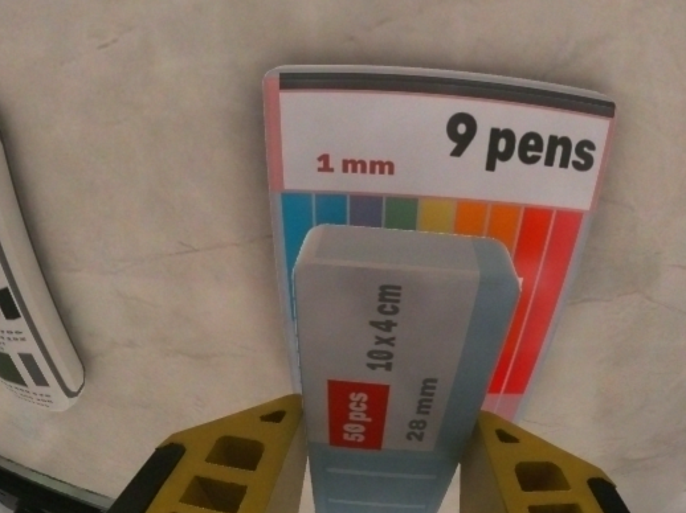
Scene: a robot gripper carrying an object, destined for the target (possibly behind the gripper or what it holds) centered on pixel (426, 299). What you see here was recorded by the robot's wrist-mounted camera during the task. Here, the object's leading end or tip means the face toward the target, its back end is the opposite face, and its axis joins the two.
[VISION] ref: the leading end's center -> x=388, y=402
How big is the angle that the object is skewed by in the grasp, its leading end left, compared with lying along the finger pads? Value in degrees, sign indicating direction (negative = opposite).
0
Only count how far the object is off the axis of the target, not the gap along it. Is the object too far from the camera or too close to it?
Too far from the camera, by 2 mm.
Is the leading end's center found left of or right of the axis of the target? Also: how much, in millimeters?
left, 11 mm
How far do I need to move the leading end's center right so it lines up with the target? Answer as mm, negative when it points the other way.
+11
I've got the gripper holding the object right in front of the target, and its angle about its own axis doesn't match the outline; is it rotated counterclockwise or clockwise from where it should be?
It's rotated 2° clockwise from where it should be.
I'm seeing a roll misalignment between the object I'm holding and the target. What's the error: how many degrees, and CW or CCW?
2° CW
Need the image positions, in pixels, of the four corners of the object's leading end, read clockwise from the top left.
x=305, y=219, x=511, y=236, x=431, y=492, x=320, y=484
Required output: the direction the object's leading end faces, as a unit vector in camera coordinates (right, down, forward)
[0.06, -0.57, 0.82]
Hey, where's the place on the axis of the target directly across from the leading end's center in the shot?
x=432, y=396
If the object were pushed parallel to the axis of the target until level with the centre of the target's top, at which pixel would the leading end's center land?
x=392, y=305
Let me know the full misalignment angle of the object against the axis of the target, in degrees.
1°
